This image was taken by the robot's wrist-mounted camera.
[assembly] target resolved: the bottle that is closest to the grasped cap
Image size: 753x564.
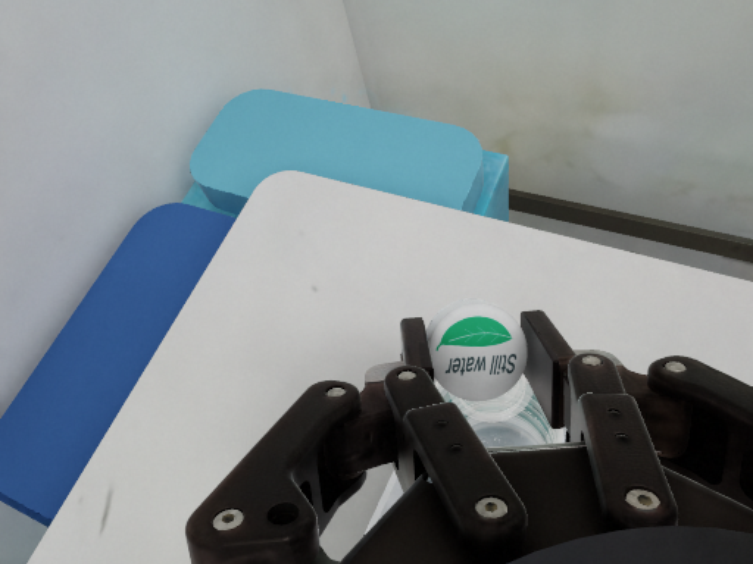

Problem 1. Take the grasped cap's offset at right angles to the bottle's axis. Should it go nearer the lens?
Yes
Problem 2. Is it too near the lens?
No
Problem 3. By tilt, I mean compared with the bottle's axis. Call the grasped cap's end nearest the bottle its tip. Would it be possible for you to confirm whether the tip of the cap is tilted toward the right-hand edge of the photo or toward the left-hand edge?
It is tilted toward the left-hand edge.
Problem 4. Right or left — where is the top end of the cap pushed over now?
It is pushed over to the right.
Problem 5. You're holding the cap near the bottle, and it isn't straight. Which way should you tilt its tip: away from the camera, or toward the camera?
toward
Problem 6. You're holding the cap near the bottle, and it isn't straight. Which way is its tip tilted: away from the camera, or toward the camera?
away
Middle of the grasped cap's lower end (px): (471, 346)
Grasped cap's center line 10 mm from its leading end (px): (475, 350)
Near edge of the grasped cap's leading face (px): (472, 394)
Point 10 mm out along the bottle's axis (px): (487, 351)
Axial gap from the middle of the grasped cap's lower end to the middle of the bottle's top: 10 mm
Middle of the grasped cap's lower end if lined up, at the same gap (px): (487, 351)
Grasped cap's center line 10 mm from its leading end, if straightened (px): (469, 334)
